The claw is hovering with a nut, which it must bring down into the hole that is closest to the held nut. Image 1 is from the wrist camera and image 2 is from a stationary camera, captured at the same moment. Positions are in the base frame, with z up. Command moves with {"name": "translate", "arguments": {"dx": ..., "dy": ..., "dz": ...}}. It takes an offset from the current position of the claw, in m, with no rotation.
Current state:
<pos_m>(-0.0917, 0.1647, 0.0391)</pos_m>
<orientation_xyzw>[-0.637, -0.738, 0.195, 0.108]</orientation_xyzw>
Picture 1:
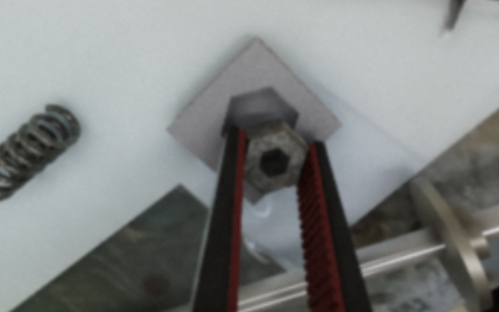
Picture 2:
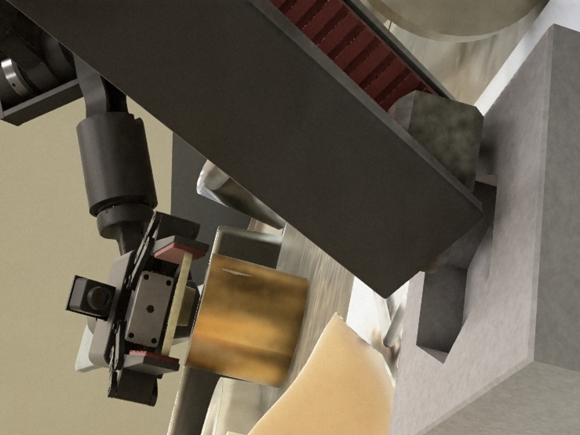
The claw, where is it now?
(-0.0917, 0.1647, 0.0391)

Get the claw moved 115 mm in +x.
{"name": "translate", "arguments": {"dx": 0.1150, "dy": 0.0000, "dz": 0.0000}}
